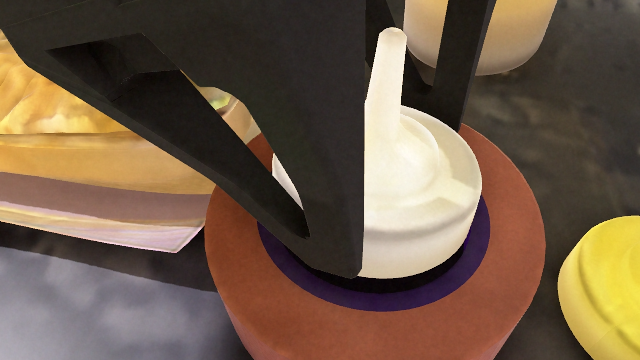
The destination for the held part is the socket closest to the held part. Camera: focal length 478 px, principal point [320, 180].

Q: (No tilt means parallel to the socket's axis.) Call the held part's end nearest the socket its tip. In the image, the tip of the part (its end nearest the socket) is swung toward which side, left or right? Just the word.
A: left

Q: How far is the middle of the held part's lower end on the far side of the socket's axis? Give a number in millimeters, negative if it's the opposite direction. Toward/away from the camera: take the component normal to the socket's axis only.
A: 0

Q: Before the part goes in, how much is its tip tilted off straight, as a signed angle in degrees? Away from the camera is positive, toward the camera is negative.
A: -3.0°

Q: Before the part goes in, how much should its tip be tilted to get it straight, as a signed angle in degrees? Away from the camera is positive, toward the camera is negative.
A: +3.0°

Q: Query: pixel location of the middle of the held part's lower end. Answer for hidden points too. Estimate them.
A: [370, 200]

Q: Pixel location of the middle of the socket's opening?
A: [370, 208]

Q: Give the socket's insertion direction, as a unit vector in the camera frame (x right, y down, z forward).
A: [0.04, 0.64, 0.77]

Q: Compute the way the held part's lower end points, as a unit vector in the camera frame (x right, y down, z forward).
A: [-0.01, 0.68, 0.74]

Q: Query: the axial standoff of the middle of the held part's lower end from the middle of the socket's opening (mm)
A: 4 mm

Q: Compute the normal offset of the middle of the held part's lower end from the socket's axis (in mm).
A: 0 mm
